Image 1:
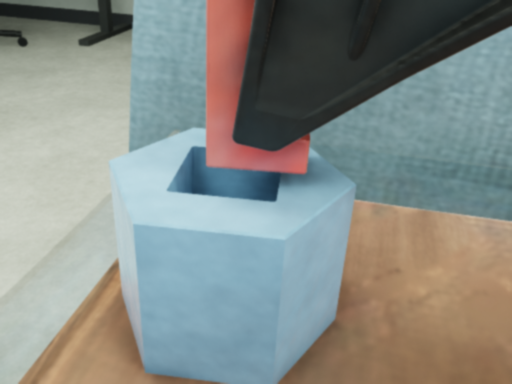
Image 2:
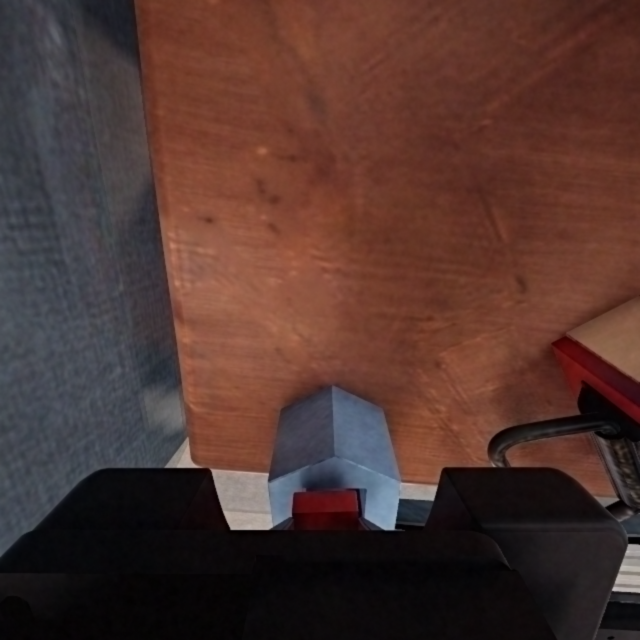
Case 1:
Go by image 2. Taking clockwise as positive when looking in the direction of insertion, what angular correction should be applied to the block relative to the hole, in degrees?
3°
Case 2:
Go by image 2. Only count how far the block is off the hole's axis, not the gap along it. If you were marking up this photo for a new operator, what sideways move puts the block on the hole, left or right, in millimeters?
Right, 3.8 mm
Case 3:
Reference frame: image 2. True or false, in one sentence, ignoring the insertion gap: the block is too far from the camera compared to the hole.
False, it is not too far from the camera.
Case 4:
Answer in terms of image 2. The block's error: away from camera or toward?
Toward the camera.
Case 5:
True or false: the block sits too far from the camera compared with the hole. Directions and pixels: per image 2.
False
